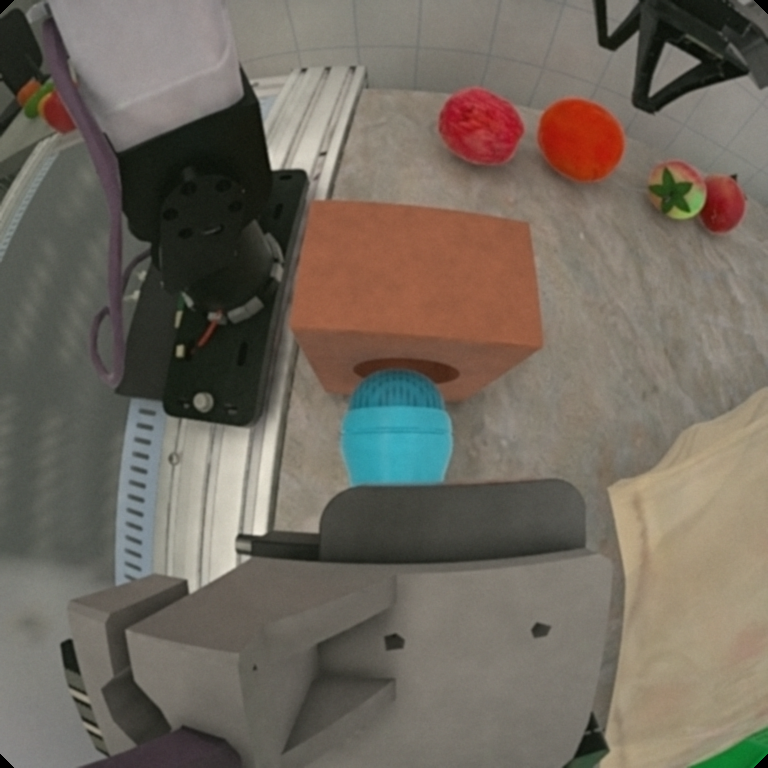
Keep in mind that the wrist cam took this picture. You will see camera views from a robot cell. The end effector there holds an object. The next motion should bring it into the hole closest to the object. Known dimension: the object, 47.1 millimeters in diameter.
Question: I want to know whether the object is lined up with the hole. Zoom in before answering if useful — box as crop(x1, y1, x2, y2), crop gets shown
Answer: crop(280, 270, 550, 540)
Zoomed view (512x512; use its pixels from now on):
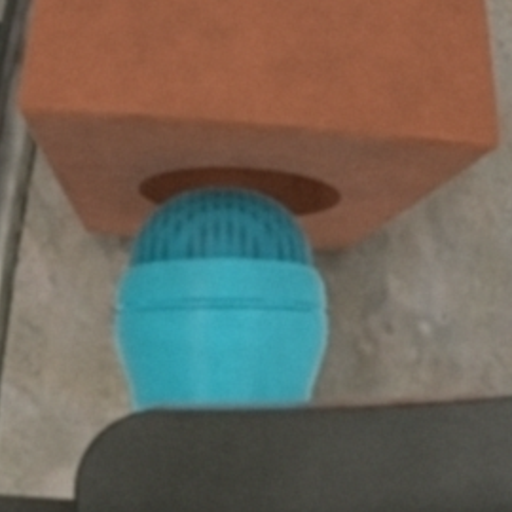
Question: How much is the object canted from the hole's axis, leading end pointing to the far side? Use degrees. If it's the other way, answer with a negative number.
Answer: +0.2
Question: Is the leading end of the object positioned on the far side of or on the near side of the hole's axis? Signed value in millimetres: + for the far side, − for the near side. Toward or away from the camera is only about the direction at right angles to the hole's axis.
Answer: -4.2
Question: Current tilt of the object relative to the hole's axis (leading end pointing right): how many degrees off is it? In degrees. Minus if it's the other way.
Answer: -3.1
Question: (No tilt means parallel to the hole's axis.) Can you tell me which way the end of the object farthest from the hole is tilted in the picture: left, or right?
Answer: Right
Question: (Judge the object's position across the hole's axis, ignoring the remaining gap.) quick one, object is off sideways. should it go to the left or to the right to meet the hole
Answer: to the right
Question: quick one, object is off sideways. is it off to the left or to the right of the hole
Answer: to the left
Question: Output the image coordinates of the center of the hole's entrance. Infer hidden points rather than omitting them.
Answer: (239, 196)
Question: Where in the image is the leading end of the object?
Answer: (220, 192)
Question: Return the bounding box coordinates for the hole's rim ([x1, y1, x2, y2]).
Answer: [137, 166, 341, 218]
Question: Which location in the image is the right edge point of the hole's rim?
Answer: (340, 201)
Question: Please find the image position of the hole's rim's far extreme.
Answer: (237, 218)
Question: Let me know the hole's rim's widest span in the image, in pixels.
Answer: 204 px
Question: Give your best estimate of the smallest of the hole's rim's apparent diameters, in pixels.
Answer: 51 px
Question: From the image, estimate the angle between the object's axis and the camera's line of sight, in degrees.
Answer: 75.3°
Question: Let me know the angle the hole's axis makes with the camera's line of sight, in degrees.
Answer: 75.7°
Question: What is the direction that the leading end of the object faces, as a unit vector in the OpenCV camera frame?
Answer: [0.00, -0.98, 0.22]
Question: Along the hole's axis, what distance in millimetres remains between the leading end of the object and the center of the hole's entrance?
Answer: 0.3 mm
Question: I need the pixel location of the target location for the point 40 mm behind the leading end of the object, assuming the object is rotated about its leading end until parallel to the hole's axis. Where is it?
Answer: (211, 366)
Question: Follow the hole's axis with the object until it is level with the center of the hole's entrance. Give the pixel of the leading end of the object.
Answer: (220, 191)
